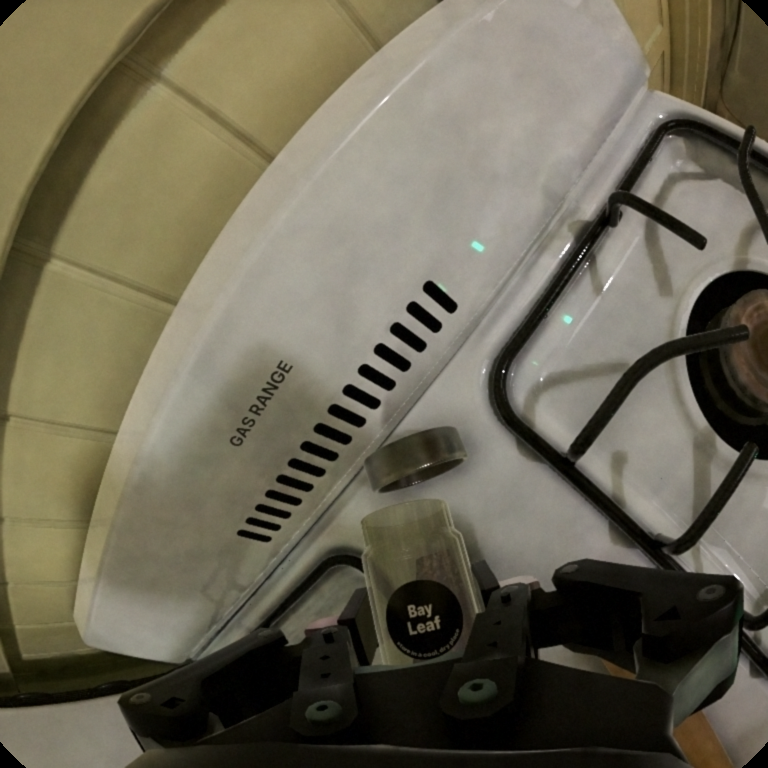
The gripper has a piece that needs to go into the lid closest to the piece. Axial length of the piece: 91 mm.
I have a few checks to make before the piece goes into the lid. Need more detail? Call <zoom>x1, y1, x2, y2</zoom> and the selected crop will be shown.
<zoom>270, 390, 560, 680</zoom>
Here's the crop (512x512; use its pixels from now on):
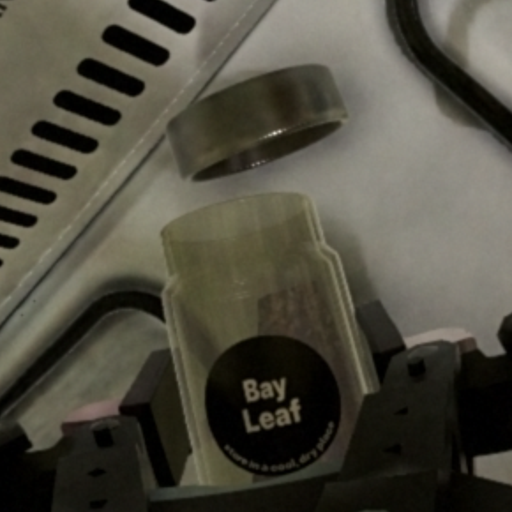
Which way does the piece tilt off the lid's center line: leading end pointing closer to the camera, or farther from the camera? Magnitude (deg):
Farther, 12 degrees
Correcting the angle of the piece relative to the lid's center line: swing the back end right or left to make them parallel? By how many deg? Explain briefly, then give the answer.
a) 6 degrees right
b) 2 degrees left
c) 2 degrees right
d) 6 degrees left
Leading end at [236, 219]
50 mm back along its center line: [284, 420]
If it were straight, that would be at [306, 406]
The difference has a component of 22.0 px left
At about 4.37 px/mm, that's 22.0 / 4.37 = 5.0 mm
Its back end leans asin(5.0 / 50) = 6° that way, so its leading end points right
So: a
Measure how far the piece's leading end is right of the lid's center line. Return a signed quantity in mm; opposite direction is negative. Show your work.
Leading end at [236, 219], lid at [267, 153]
Gap along the axis ≈ 12.5 mm
Pushed straight in, it lands at [219, 172]
Its miss has a component of 51.6 px left
Scale that way ≈ 4.12 px/mm
Offset = 51.6 / 4.12 = 12.5 mm
So: -12.5
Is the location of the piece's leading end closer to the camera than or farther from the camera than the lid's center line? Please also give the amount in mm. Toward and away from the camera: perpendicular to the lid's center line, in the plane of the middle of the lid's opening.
Hard to tell from this view: probably between 0.0 mm and 14.0 mm farther. I'd look again from closer, or from another side.
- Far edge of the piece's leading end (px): [243, 235]
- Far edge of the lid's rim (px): [267, 162]
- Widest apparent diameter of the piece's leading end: 157 px
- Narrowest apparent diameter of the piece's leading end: 39 px
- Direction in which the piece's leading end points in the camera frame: [-0.20, -0.79, 0.58]
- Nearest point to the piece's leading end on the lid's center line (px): [285, 201]
